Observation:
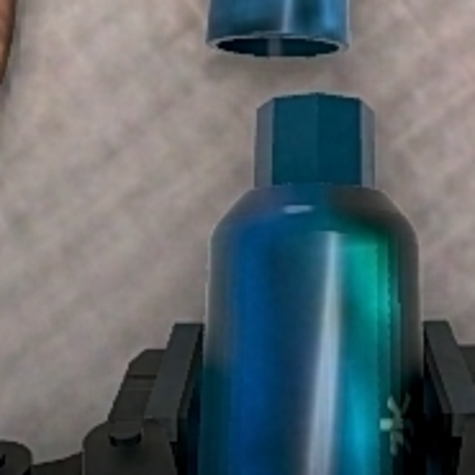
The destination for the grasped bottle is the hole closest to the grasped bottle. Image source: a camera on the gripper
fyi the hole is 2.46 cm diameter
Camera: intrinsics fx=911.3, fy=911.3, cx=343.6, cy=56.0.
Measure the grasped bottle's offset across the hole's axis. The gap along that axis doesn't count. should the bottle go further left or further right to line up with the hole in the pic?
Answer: further left

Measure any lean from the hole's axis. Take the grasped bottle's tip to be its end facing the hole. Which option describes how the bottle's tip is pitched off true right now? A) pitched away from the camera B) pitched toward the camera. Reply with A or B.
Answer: A

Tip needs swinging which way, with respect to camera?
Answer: Toward the camera.
